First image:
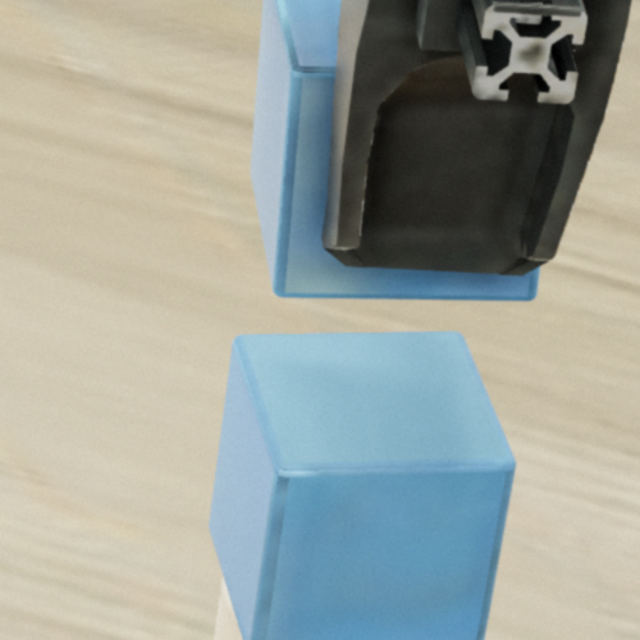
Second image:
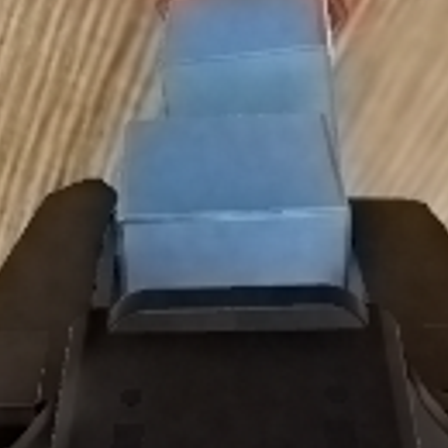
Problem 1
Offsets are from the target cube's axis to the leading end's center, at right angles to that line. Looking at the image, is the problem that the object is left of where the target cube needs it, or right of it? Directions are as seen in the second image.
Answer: It's left of it.

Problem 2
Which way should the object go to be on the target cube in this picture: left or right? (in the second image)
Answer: right

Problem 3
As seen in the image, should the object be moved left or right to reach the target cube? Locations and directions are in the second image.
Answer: Right

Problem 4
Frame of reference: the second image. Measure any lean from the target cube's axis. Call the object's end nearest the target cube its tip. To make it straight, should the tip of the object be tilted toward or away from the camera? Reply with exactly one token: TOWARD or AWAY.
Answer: TOWARD

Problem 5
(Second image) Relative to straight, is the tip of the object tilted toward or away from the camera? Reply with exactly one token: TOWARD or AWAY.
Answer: AWAY

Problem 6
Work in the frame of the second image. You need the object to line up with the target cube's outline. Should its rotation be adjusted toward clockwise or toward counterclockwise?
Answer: It should be adjusted toward counterclockwise.

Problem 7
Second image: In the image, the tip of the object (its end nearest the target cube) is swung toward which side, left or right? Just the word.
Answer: left

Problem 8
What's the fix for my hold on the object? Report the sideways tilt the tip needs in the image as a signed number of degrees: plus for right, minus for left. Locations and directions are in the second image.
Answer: 3°

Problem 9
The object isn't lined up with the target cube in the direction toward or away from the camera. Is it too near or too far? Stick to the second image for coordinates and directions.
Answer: Too near

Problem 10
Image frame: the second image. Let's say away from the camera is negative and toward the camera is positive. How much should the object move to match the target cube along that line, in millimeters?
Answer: -1 mm
